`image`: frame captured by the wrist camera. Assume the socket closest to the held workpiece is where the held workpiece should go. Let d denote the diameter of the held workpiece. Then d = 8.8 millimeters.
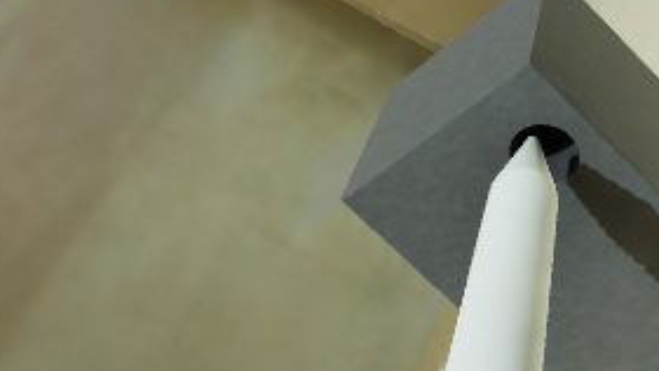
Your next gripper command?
Swing the held workpiece's rear end 10 degrees farther from the camera, pivoting on its leading end. Shift the held workpiece 1.9 mm right and 3.0 mm farther from the camera. Then push it straight in.

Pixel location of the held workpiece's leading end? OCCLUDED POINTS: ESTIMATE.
(533, 140)

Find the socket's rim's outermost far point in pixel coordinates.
(539, 182)

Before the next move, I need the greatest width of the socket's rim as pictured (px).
72

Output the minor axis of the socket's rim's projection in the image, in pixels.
58

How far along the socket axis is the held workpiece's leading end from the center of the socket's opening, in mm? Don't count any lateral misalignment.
1.3 mm

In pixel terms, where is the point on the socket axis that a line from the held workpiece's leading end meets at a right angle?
(543, 159)

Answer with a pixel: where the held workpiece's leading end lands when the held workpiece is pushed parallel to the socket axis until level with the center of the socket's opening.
(534, 135)

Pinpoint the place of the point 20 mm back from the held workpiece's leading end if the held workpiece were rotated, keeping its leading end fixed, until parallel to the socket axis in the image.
(517, 234)
